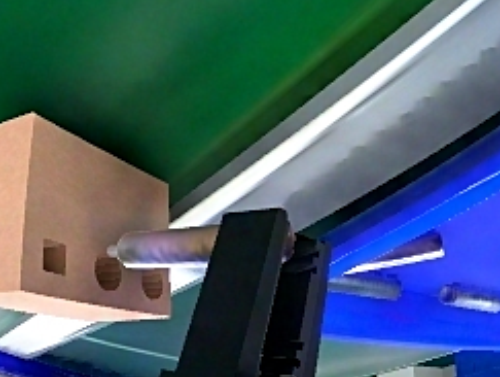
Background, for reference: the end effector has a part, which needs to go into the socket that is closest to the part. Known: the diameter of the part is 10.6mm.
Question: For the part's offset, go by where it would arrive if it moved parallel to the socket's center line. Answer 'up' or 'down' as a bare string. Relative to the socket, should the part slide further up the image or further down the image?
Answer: down

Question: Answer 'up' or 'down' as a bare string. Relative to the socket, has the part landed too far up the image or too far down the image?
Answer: up

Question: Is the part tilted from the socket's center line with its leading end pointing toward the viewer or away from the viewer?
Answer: away

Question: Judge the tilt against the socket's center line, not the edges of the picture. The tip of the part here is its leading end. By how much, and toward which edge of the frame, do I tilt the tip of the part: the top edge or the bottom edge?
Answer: 3.7° toward the bottom edge

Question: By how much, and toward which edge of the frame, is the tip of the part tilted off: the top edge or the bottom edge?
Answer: 3.7° toward the top edge
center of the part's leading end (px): [110, 251]
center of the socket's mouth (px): [108, 271]
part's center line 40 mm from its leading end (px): [204, 246]
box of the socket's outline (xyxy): [94, 251, 121, 291]
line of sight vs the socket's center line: 51.3 degrees
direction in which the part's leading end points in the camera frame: [-0.77, 0.25, 0.59]

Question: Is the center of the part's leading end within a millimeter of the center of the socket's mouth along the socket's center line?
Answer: yes
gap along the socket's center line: 0.5 mm
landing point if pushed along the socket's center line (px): [109, 251]
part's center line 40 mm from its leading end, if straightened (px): [224, 233]
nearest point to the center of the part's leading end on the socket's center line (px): [109, 271]
